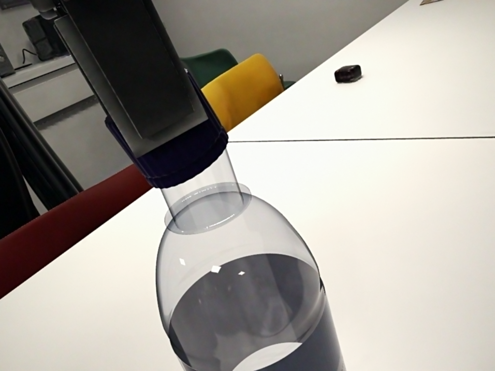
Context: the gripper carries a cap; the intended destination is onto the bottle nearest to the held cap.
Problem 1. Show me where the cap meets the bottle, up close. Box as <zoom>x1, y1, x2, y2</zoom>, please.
<zoom>110, 90, 300, 280</zoom>
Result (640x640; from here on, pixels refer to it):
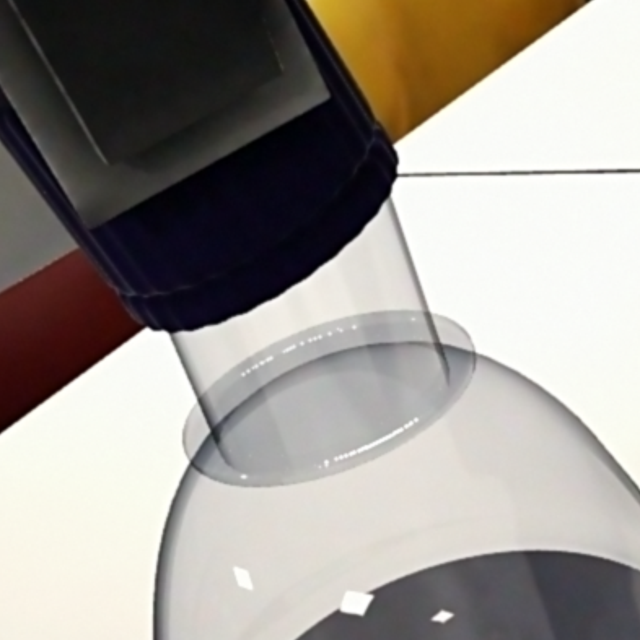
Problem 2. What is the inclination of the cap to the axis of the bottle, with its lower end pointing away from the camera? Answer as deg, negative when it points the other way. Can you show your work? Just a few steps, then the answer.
If it were straight, the cap would be seen about 71° from end-on
It's seen about 69° from end-on
Its top leans 71 - 69 = 2° nearer to the camera, so its lower end points further from the camera
So: 2
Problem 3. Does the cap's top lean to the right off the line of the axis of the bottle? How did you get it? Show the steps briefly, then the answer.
Lower end at (267, 234)
10 mm back along its center line: (211, 151)
If it were straight, that would be at (231, 139)
The difference has a component of 23.0 px to the left
At about 10.79 px/mm, that's 23.0 / 10.79 = 2.1 mm
Its top leans asin(2.1 / 10) = 12° that way, so its lower end points to the right
So: no
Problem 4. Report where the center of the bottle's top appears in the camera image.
(326, 385)
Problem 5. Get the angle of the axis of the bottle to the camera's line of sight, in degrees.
64
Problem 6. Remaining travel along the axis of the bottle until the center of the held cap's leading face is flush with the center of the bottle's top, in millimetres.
17.1 mm
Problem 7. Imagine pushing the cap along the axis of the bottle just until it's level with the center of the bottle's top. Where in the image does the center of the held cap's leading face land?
(324, 382)
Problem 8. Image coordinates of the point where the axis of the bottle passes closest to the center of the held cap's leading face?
(269, 236)
